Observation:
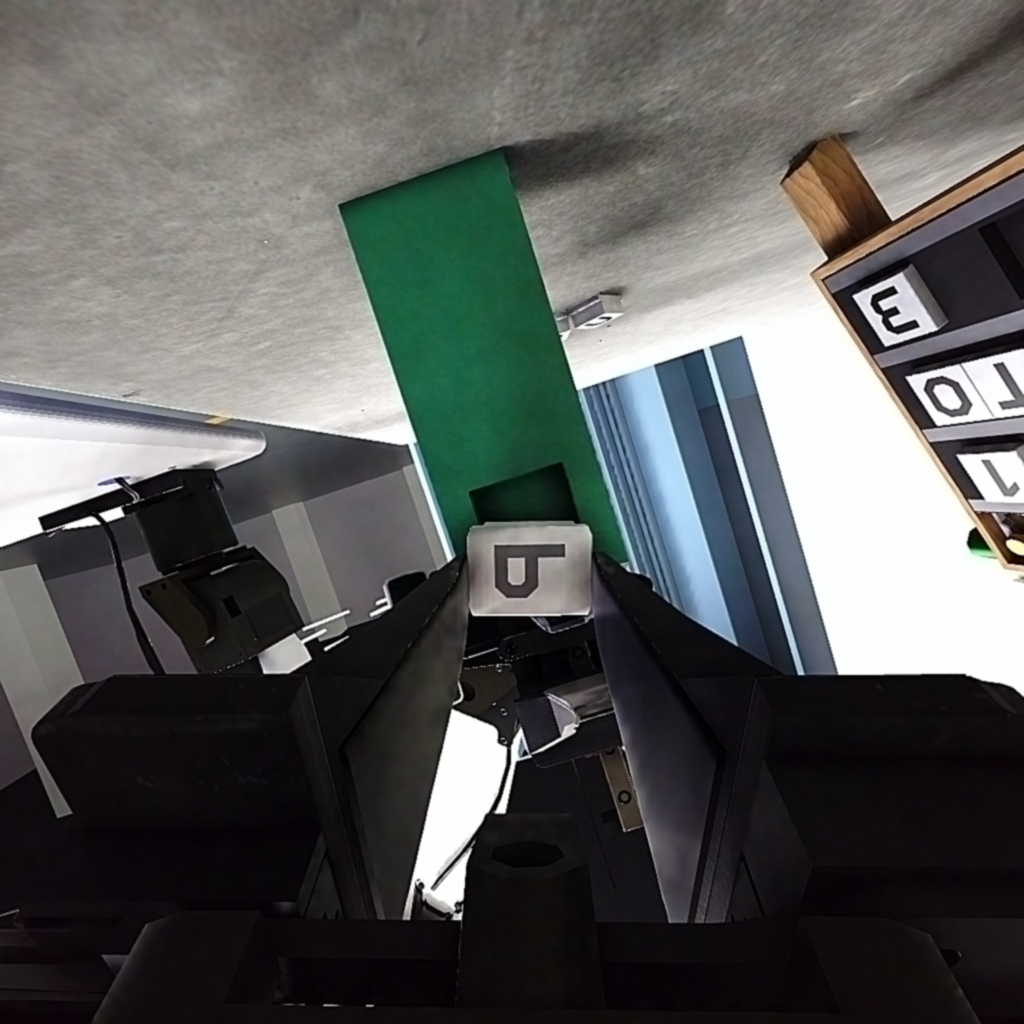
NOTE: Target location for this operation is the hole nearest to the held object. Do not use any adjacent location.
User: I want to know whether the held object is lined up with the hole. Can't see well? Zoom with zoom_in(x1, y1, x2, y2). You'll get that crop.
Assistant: zoom_in(330, 350, 660, 680)
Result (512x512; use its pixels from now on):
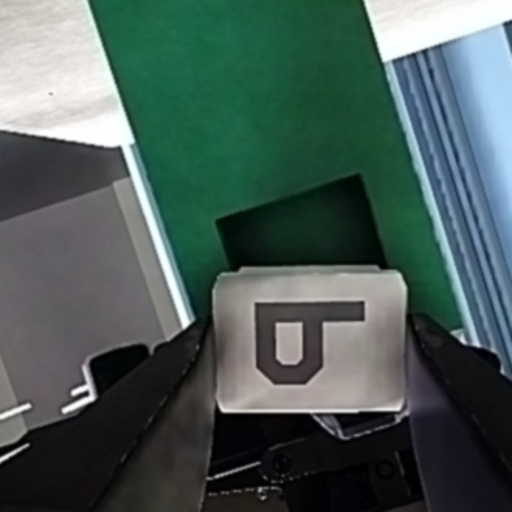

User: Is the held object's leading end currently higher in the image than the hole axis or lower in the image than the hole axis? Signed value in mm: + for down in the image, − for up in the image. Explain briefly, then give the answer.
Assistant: Leading end at [310, 330], hole at [309, 266]
Gap along the axis ≈ 3.8 mm
Pushed straight in, it lands at [309, 326]
Its miss has a component of 60.0 px down in the image
Scale that way ≈ 5.77 px/mm
Offset = 60.0 / 5.77 = 10.4 mm
Answer: +10.4

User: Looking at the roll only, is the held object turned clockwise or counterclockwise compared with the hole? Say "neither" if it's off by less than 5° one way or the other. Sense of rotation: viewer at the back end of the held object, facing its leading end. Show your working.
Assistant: Across its leading end, its midline runs from [241, 331] to [378, 329]
Matched to the hole, that would run from [245, 350] to [375, 310]
So it's rolled about 17° clockwise
Answer: Clockwise

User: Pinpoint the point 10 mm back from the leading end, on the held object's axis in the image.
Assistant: [310, 342]

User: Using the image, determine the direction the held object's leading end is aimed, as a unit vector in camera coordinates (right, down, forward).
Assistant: [0.03, -0.09, 1.00]

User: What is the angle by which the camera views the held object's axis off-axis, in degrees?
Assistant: 10°

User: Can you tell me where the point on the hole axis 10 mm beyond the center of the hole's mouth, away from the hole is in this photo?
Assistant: [310, 273]

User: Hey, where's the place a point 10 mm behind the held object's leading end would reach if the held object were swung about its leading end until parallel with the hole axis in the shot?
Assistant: [310, 342]

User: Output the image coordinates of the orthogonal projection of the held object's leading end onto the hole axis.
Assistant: [310, 268]
